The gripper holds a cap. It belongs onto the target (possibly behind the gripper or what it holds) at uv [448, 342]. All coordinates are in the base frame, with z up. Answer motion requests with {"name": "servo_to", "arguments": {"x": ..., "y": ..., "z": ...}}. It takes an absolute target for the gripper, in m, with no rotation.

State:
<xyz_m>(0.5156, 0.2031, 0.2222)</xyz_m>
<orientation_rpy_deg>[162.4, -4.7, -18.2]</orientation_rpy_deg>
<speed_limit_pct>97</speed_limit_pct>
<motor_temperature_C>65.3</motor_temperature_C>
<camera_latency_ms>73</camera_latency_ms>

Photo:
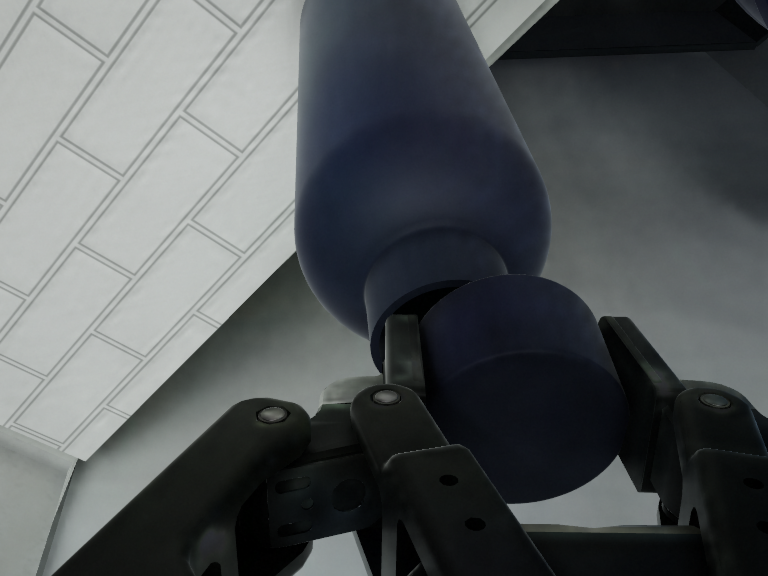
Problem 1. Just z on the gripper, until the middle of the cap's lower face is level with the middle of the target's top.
{"name": "servo_to", "arguments": {"x": 0.5156, "y": 0.2031, "z": 0.2152}}
